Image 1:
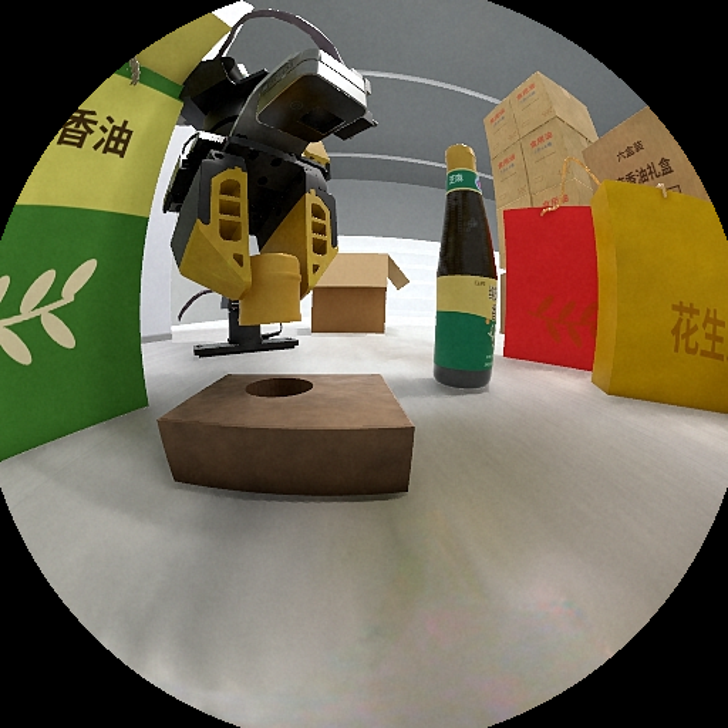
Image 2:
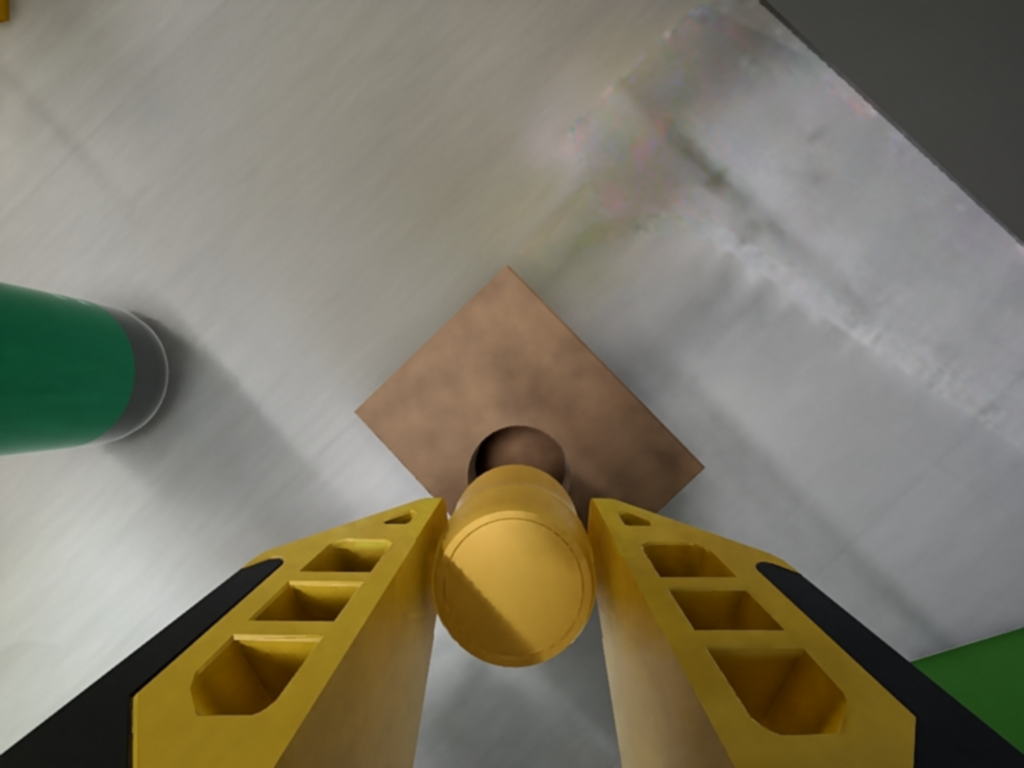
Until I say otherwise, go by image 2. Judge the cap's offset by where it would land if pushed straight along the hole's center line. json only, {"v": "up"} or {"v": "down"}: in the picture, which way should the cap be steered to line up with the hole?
{"v": "up"}
